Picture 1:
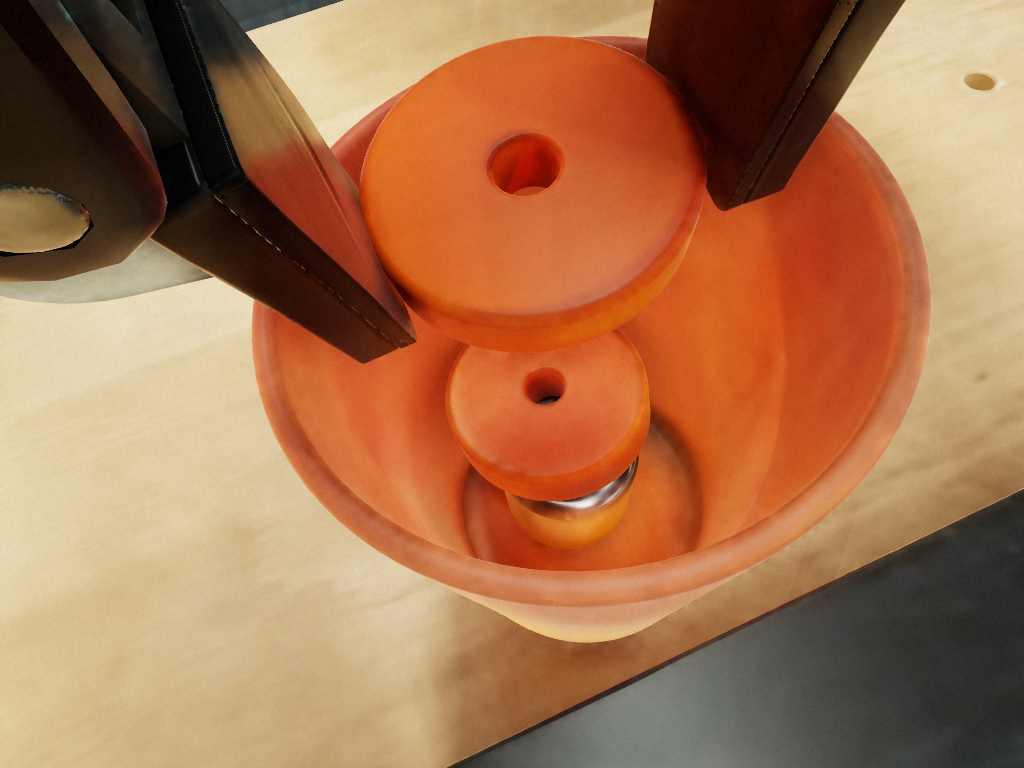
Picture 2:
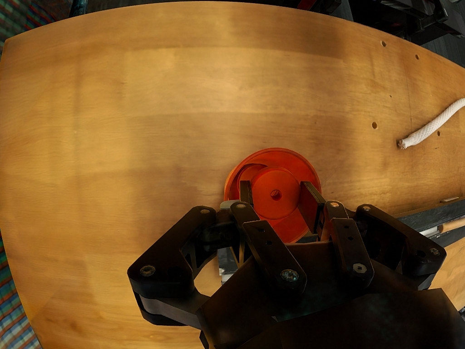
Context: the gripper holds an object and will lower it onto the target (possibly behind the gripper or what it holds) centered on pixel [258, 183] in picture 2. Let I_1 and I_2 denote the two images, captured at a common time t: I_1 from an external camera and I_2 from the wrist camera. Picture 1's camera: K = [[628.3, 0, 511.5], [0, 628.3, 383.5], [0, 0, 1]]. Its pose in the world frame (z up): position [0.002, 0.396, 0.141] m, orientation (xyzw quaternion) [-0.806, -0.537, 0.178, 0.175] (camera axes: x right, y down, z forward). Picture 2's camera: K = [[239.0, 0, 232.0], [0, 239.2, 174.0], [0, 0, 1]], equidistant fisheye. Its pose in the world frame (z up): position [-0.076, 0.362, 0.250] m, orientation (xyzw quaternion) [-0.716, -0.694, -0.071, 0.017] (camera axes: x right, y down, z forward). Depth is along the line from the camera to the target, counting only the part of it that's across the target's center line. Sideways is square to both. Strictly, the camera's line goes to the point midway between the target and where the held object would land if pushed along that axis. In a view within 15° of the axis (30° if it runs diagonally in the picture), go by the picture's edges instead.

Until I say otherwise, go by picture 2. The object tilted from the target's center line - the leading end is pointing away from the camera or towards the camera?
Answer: Away

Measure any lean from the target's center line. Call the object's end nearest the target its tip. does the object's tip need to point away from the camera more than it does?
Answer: no

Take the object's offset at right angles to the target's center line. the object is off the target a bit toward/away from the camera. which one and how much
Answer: away, 0.9 mm

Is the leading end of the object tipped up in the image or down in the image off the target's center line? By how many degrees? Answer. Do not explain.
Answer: Up, 8 degrees

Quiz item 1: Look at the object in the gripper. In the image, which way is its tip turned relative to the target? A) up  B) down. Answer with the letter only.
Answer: A
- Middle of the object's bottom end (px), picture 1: (532, 214)
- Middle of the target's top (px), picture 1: (545, 385)
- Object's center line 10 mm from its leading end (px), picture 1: (519, 158)
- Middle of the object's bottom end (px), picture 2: (273, 191)
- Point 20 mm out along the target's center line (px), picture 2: (264, 186)
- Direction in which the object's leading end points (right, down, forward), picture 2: [-0.01, -0.18, 0.98]
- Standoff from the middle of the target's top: 44.2 mm
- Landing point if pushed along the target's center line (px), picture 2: (259, 184)
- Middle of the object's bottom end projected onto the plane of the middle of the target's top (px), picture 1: (549, 386)
